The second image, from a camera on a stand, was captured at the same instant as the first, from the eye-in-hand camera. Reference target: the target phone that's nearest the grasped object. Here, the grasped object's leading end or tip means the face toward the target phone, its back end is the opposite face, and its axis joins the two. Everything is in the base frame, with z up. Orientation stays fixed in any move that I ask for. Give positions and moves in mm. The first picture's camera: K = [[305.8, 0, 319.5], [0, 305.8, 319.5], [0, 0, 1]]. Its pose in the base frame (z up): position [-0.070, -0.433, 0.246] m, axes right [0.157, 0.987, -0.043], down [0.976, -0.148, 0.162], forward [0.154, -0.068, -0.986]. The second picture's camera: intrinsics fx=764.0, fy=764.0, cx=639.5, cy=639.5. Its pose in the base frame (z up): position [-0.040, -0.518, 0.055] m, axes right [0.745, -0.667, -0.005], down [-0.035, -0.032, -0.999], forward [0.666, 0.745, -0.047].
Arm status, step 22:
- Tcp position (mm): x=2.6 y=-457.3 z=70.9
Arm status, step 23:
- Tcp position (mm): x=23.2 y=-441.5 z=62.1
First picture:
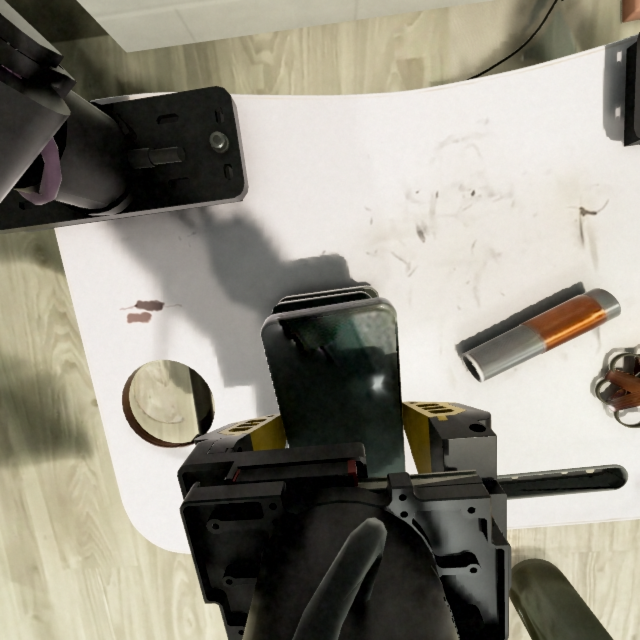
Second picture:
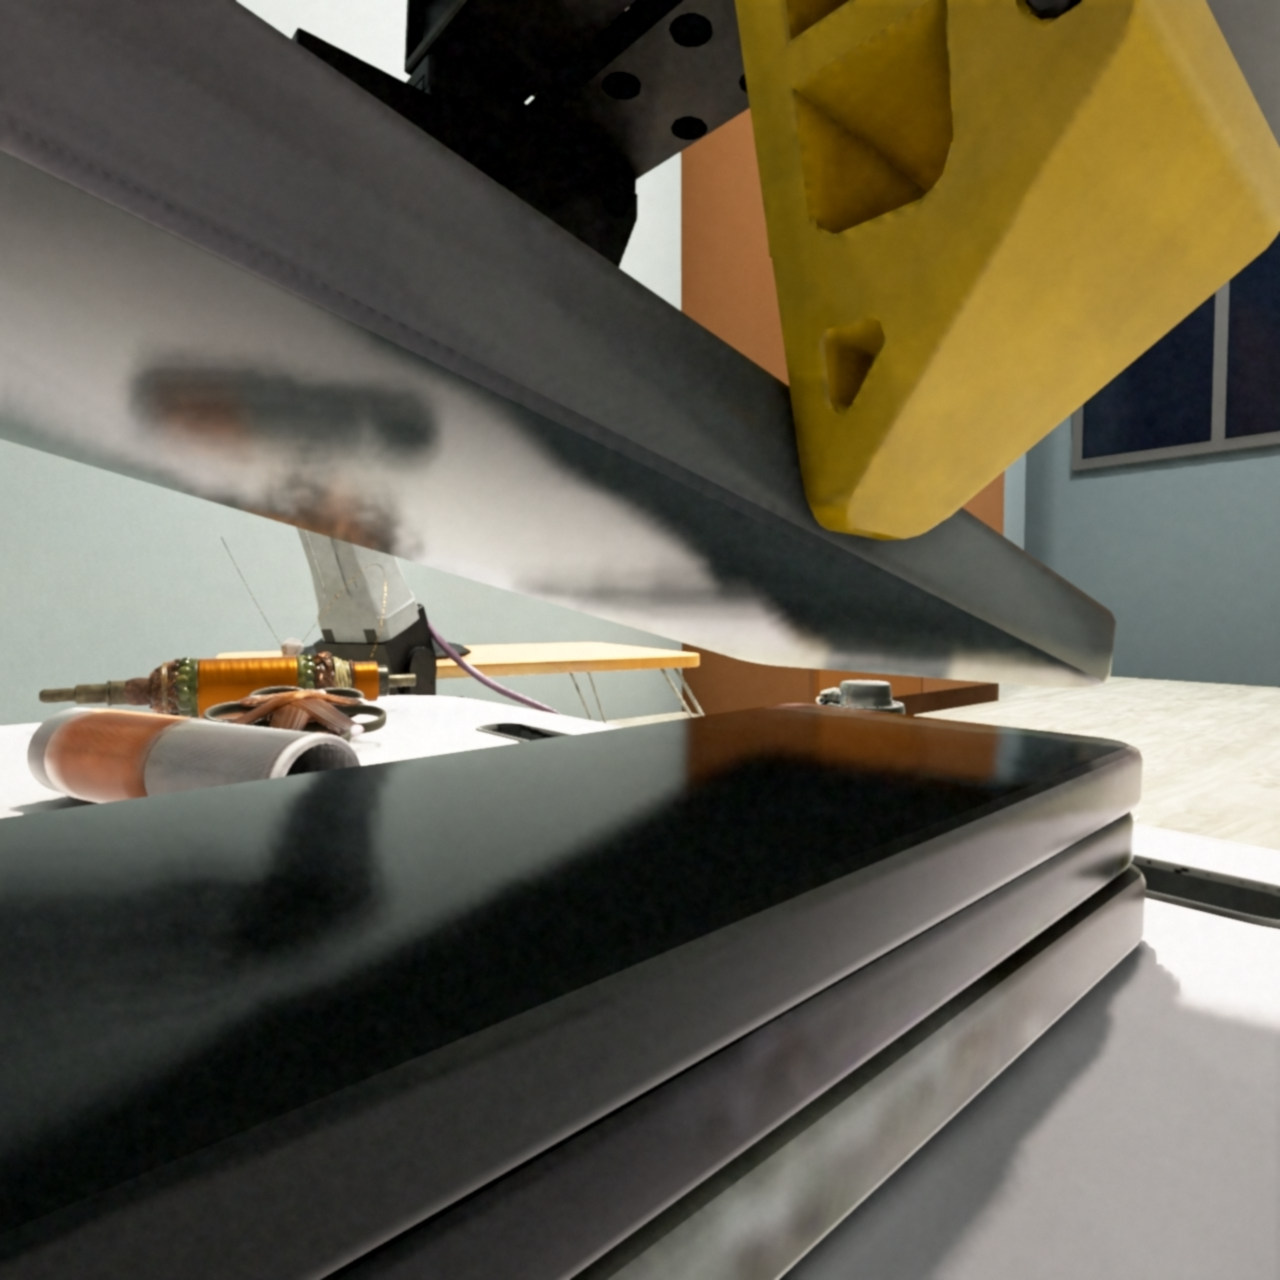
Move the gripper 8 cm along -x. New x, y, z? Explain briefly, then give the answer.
Now at x=23.2 y=-441.5 z=62.1
Move by x=-80.0 y=0.0 z=0.0
x: 23.2 - 80.0 = -56.8
y: -441.5 + 0.0 = -441.5
z: 62.1 + 0.0 = 62.1
Answer: x=-56.8 y=-441.5 z=62.1
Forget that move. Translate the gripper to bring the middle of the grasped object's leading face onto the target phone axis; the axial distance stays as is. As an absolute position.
x=28.0 y=-445.4 z=62.1
